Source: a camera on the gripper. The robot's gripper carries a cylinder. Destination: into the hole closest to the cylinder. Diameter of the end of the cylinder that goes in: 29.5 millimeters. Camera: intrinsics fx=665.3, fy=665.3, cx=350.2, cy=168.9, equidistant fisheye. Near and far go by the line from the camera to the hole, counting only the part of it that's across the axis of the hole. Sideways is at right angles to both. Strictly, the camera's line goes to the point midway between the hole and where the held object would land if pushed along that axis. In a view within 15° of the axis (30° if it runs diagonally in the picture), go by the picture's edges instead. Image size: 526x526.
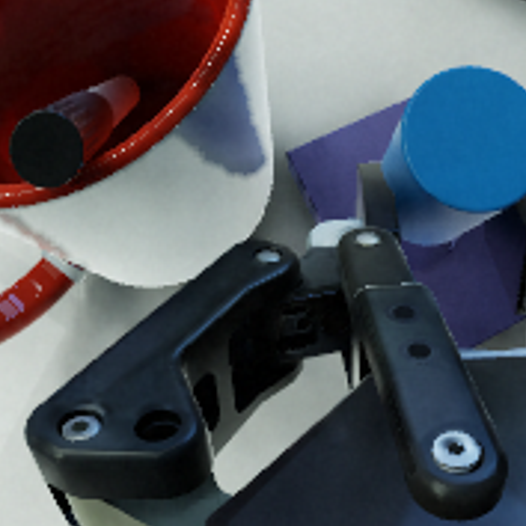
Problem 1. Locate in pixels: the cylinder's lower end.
(426, 192)
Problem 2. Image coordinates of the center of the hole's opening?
(410, 222)
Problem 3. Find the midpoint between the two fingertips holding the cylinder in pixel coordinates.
(435, 195)
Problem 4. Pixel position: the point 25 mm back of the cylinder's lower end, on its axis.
(443, 173)
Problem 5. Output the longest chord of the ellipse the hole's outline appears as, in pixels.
99
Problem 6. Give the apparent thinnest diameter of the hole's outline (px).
94
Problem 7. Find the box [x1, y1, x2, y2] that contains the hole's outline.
[361, 175, 459, 270]
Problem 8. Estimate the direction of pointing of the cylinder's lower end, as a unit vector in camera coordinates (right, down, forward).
[-0.05, 0.21, 0.98]
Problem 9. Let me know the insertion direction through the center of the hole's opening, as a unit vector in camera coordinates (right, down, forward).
[-0.04, 0.35, 0.94]
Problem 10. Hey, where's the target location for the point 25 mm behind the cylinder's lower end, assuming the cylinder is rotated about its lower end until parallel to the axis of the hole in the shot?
(441, 159)
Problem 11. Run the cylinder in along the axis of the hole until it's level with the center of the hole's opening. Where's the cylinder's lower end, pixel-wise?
(415, 215)
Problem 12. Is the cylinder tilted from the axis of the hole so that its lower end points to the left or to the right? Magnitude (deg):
4 degrees left
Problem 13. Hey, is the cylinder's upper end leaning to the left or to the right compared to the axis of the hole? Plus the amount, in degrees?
4 degrees right
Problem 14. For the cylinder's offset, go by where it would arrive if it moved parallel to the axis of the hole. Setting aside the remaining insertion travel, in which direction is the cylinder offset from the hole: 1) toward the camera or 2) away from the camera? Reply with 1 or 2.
2
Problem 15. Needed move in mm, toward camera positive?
2.8 mm
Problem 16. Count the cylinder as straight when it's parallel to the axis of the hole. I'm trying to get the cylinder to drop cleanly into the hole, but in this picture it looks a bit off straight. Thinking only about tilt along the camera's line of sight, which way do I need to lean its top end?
Away from the camera
